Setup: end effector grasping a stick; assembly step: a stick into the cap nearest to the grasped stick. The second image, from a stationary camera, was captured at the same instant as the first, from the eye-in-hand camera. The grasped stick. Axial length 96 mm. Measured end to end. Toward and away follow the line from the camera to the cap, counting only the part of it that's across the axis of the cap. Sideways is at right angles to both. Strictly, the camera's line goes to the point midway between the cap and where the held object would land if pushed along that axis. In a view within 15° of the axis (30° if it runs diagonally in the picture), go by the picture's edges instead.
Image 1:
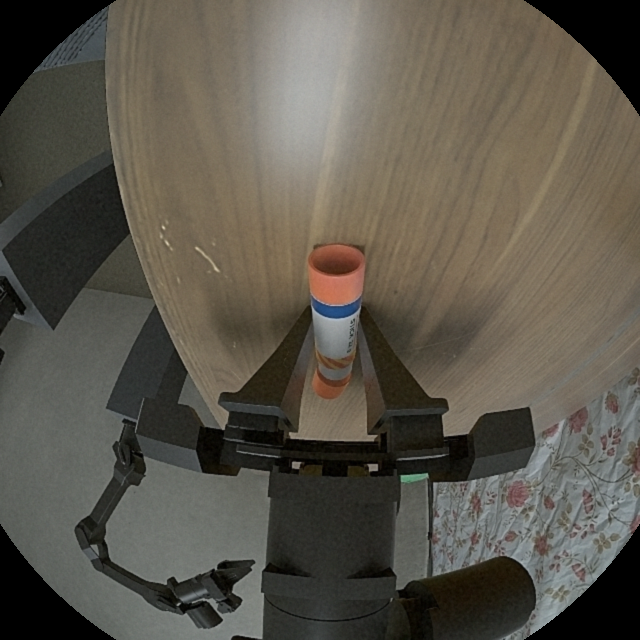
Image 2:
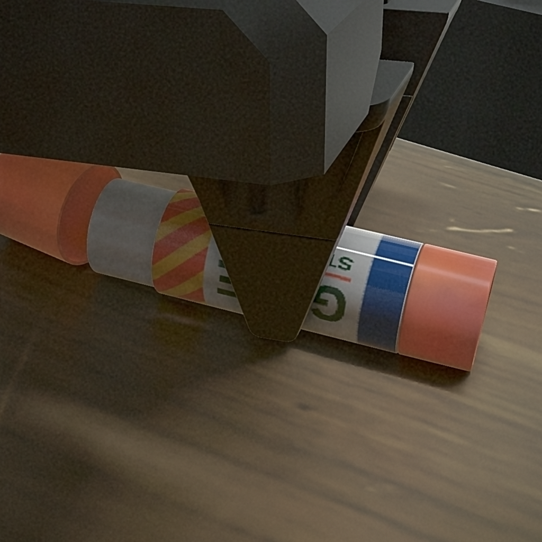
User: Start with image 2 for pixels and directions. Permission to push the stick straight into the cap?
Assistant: No. Tilt the stick's tail end 7.2 degrees down in the image and 9.5 degrees towards the camera, pivoting on its leading end. Shift the stick 1.1 mm up in the image and 1.2 mm towards the camera. Then guide it straight in.
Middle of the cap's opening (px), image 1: x=334, y=370
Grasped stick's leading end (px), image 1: x=335, y=365
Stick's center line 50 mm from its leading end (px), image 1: x=336, y=322
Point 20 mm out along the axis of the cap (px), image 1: x=340, y=356
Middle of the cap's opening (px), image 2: x=92, y=214
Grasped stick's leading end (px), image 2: x=108, y=225
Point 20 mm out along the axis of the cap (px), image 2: x=156, y=239
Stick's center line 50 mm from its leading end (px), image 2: x=296, y=270
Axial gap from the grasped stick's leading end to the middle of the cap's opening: 5.0 mm
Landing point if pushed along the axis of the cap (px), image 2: x=93, y=219
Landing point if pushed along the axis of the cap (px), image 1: x=333, y=369
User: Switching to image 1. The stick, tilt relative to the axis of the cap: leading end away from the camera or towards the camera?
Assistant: Away
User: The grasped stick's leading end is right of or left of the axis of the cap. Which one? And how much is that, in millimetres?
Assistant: Left, 0.9 mm
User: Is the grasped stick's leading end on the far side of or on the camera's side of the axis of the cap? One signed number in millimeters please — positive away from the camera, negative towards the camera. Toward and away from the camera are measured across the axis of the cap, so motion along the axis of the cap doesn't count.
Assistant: +1.4
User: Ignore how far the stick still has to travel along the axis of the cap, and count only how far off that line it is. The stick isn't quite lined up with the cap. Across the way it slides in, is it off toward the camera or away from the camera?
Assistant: away
